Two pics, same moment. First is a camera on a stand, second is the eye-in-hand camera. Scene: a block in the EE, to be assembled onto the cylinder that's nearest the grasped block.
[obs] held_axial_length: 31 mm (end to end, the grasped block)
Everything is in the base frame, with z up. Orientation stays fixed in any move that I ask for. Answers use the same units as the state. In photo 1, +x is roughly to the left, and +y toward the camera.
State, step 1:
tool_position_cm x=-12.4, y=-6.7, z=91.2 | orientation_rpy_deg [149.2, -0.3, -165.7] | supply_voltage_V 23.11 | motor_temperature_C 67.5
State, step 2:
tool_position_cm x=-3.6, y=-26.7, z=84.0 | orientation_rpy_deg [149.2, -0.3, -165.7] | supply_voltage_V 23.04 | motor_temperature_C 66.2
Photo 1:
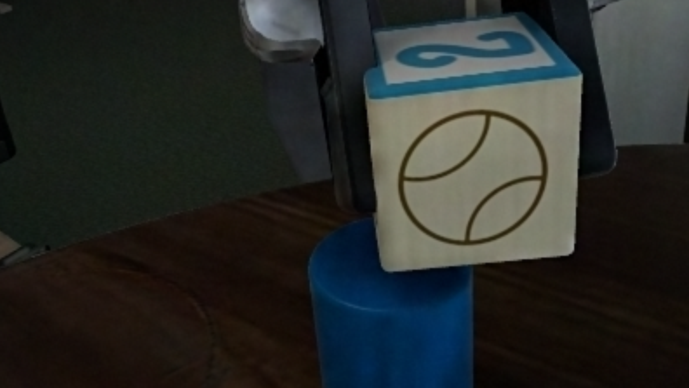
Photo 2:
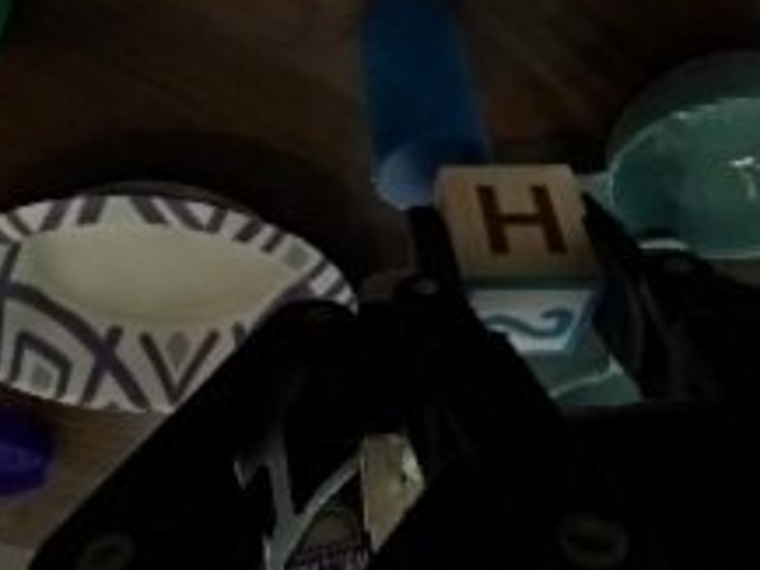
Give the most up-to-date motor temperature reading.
66.2 C
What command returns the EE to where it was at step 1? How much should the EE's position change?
x=-8.8, y=20.0, z=7.2
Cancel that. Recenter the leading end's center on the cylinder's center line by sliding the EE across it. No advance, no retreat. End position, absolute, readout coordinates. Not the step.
x=-2.3, y=-26.6, z=84.0
